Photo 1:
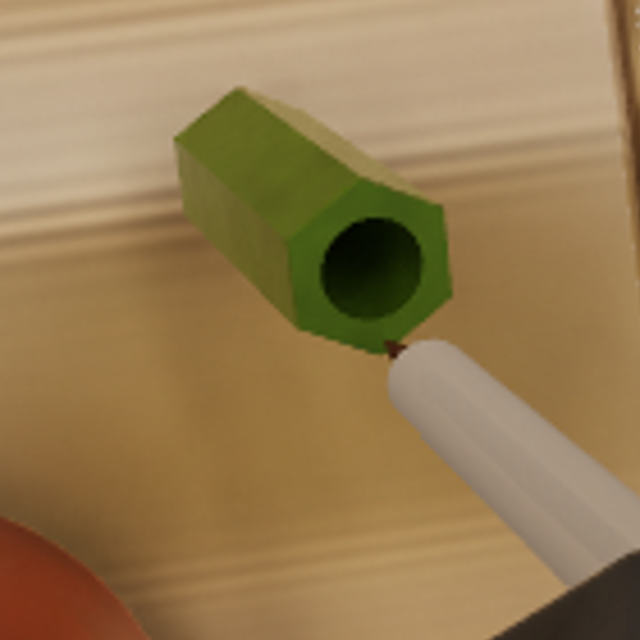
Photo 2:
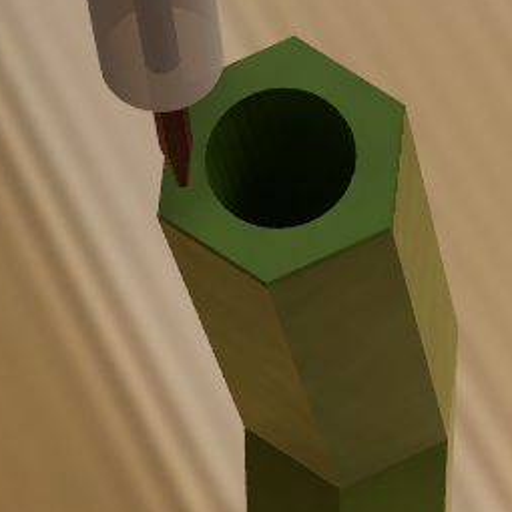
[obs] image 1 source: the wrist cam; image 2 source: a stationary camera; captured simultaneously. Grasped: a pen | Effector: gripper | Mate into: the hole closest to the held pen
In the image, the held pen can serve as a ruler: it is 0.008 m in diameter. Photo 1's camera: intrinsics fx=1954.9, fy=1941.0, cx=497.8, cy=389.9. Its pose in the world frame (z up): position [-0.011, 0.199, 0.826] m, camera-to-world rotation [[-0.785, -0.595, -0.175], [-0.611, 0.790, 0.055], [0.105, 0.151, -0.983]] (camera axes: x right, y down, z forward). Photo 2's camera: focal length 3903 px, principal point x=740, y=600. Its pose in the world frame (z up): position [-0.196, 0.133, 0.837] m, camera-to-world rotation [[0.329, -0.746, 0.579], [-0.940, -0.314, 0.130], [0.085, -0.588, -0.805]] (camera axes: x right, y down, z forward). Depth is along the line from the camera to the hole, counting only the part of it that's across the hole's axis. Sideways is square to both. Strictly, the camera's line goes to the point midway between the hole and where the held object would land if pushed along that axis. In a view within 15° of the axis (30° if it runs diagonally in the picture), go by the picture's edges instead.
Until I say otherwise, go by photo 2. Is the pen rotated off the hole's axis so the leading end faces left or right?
left
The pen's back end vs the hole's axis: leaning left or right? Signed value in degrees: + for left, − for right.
-6
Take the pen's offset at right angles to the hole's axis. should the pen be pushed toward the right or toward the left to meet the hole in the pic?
toward the right
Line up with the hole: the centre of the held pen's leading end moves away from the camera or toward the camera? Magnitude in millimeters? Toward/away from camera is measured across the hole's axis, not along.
away, 1 mm
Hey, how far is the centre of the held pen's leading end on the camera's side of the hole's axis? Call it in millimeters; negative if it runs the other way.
+1
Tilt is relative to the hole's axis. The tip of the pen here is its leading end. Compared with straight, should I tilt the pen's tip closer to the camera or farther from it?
Farther from the camera.
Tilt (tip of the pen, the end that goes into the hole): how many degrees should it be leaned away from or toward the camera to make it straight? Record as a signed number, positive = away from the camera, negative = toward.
6°
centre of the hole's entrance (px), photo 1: x=372, y=269
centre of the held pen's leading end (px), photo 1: x=387, y=343
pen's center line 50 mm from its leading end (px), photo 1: x=549, y=491
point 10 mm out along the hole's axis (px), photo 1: x=407, y=298
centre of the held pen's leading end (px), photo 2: x=182, y=182
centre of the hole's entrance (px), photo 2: x=280, y=157
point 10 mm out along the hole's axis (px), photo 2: x=261, y=98
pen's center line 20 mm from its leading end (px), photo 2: x=156, y=25
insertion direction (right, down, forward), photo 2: [0.01, 0.28, 0.96]
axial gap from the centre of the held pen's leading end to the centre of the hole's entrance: 3 mm
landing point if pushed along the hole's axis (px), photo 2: x=188, y=197
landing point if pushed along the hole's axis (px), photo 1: x=378, y=335
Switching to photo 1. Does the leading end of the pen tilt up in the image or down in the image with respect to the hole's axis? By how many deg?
down, 6°
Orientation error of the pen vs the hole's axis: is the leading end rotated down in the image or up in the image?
down
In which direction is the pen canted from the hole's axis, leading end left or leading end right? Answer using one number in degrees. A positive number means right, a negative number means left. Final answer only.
+5
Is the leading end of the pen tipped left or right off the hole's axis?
right
